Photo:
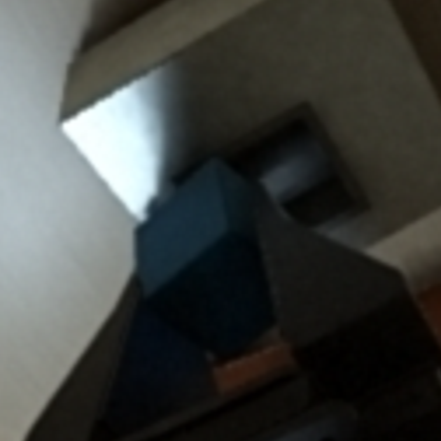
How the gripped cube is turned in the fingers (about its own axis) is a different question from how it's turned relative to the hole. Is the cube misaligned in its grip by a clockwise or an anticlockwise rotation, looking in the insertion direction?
Anticlockwise
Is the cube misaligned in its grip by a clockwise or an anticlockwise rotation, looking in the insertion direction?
Anticlockwise
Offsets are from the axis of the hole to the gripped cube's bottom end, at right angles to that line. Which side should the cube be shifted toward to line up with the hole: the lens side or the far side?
the lens side
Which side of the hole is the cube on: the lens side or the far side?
the far side
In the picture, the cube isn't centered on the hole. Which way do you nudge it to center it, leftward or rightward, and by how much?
Rightward, 17 mm
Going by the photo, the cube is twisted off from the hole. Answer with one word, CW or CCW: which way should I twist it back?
CW
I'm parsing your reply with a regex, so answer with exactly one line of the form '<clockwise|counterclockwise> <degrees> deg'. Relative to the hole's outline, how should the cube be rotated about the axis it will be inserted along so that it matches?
clockwise 14 deg
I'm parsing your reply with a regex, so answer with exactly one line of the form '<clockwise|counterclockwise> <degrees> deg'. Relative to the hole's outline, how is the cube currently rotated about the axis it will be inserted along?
counterclockwise 14 deg
